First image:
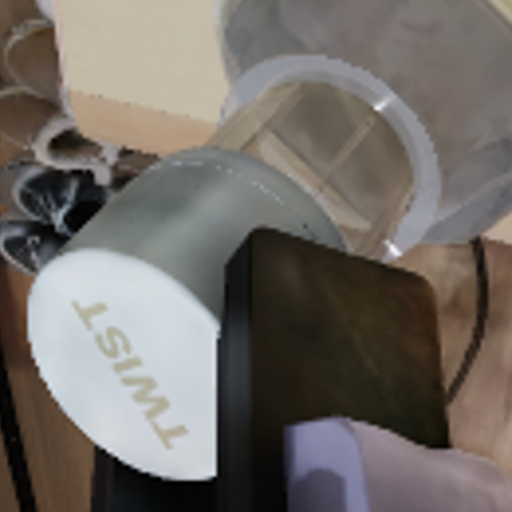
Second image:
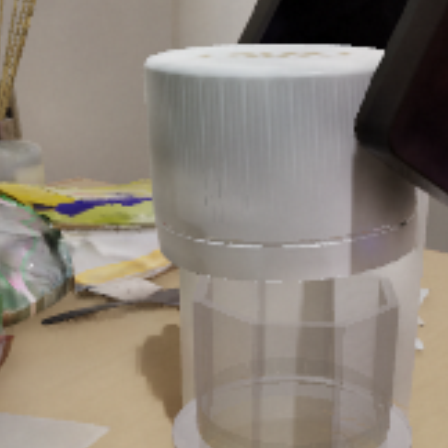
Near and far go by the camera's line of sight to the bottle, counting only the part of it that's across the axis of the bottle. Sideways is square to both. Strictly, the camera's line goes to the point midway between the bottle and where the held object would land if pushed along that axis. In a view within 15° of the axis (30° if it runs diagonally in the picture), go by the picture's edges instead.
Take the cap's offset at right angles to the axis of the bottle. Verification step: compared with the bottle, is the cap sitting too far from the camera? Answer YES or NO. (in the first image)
NO
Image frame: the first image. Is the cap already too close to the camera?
Yes
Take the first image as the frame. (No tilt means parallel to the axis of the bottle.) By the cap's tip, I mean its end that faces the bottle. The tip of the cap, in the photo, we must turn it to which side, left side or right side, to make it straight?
left
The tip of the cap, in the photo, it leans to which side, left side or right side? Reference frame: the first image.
right
